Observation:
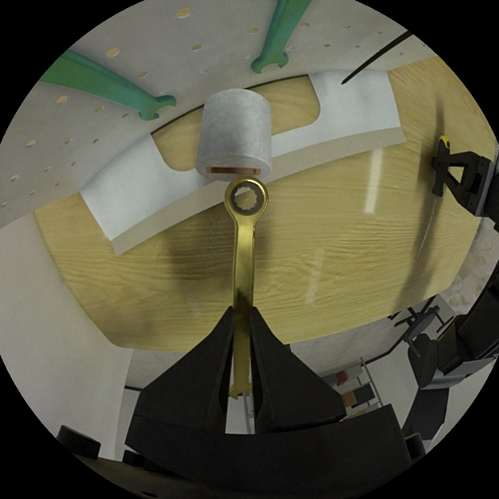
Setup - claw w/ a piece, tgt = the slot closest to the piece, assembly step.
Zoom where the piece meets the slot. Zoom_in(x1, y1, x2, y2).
zoom_in(150, 120, 340, 310)
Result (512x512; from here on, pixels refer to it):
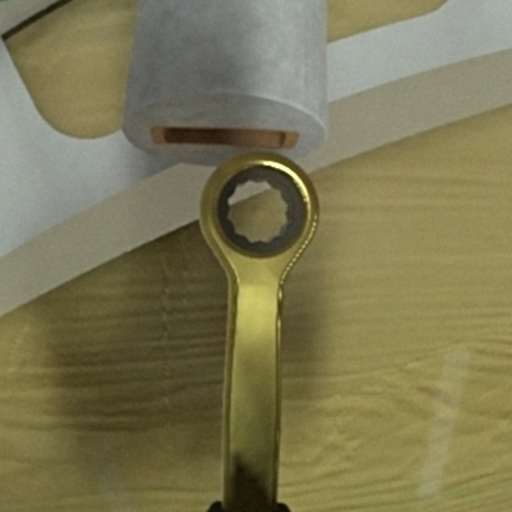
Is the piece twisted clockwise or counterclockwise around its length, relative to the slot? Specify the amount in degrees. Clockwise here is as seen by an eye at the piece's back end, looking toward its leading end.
3.4° clockwise
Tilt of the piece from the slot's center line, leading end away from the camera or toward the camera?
toward
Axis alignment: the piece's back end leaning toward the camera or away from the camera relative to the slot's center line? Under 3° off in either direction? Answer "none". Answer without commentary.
away
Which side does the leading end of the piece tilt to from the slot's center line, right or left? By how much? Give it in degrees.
0.1° left
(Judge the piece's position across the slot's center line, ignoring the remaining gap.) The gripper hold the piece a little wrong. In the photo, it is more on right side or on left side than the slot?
Right side
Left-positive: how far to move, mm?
7 mm
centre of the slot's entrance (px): [224, 136]
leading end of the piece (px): [260, 152]
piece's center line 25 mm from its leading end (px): [256, 287]
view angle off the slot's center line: 68.5°
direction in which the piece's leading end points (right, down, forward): [0.04, -0.98, -0.20]
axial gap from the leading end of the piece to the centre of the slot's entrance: 3 mm
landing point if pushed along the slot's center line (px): [261, 137]
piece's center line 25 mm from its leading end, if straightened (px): [256, 287]
